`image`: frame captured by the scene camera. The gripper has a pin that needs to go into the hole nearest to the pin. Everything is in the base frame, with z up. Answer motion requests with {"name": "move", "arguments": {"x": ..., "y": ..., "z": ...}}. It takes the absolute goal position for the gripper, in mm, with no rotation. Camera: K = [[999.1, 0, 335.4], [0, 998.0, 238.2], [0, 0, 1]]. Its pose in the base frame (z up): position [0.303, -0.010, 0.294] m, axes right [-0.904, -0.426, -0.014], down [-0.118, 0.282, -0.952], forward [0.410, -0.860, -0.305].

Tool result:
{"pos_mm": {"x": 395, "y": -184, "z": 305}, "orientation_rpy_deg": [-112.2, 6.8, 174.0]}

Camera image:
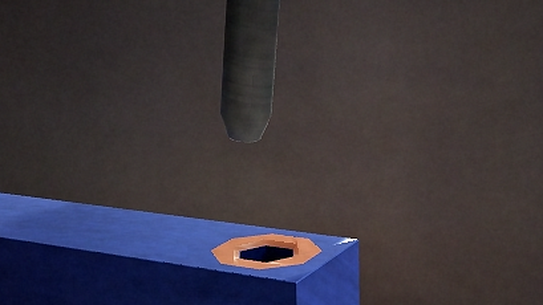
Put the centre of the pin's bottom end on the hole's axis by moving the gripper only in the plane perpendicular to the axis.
{"name": "move", "arguments": {"x": 396, "y": -192, "z": 305}}

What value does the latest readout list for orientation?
[-112.2, 6.8, 174.0]
